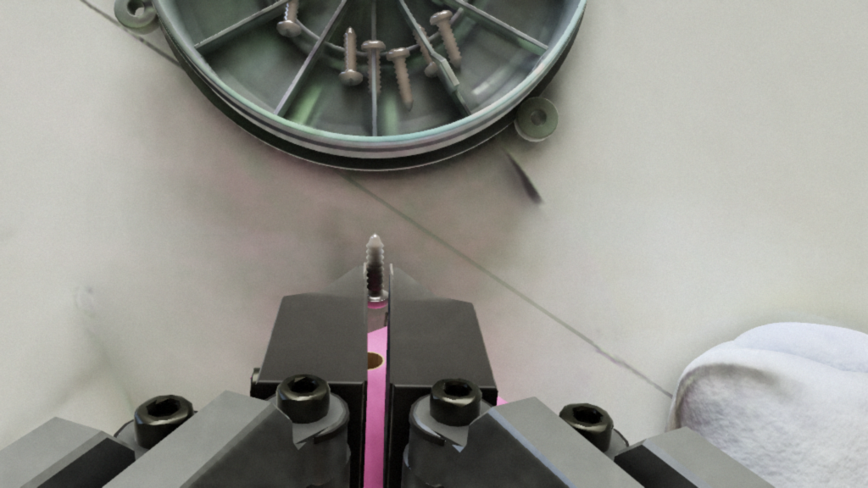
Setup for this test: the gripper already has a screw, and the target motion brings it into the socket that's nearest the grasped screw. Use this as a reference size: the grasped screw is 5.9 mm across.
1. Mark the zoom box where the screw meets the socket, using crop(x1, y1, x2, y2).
crop(280, 180, 550, 450)
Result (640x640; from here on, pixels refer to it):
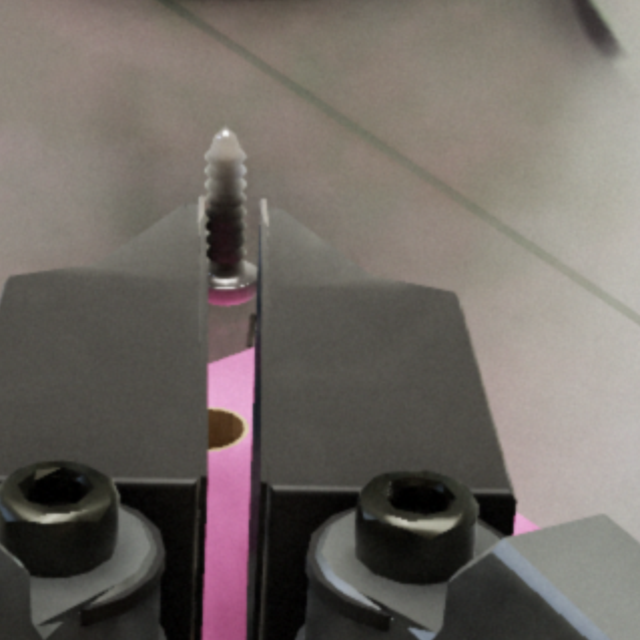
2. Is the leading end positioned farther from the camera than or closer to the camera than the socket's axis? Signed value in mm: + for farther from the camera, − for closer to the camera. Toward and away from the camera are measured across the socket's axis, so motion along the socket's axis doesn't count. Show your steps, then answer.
Leading end at (226, 295), socket at (206, 428)
Gap along the axis ≈ 15.7 mm
Pushed straight in, it lands at (229, 452)
Its miss has a component of 24.6 px closer to the camera
Scale that way ≈ 6.02 px/mm
Offset = 24.6 / 6.02 = 4.1 mm
Answer: -4.1
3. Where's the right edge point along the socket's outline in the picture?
(244, 427)
